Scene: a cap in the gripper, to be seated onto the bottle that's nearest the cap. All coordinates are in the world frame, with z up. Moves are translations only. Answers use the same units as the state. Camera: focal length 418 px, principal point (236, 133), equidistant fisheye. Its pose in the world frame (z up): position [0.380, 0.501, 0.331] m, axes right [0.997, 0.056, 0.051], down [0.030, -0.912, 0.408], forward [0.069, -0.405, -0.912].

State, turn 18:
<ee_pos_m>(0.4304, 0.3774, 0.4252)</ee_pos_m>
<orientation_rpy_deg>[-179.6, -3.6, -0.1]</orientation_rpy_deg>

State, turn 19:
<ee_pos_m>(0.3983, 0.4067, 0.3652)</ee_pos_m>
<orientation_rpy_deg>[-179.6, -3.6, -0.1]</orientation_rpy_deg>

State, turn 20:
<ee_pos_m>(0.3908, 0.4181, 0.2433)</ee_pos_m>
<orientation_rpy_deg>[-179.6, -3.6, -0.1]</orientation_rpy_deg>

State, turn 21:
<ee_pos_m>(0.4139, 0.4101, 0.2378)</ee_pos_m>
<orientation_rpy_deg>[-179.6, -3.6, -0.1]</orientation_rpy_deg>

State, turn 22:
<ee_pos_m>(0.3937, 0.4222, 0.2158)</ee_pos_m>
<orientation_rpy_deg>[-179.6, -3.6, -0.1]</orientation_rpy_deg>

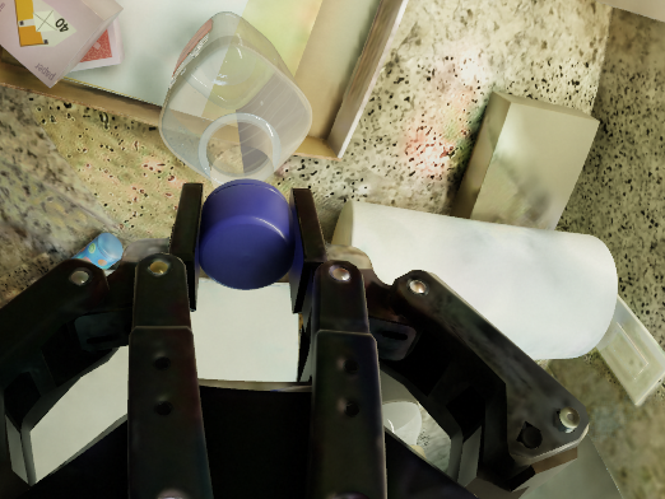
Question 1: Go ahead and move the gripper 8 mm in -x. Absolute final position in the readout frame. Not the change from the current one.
(0.3857, 0.4222, 0.2158)
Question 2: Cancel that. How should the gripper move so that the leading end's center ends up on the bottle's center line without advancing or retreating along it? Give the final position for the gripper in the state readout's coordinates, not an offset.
(0.3934, 0.4275, 0.2158)
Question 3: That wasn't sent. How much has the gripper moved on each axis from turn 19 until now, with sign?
(-0.0046, 0.0155, -0.1494)
